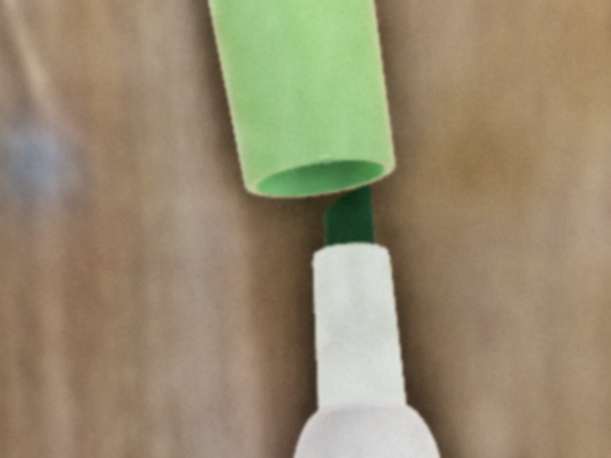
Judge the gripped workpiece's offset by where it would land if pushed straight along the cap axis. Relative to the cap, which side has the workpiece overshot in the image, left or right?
Right

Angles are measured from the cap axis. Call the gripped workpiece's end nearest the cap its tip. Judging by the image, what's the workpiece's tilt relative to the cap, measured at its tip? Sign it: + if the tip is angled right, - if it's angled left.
5.1°

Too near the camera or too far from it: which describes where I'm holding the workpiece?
Too far from it.
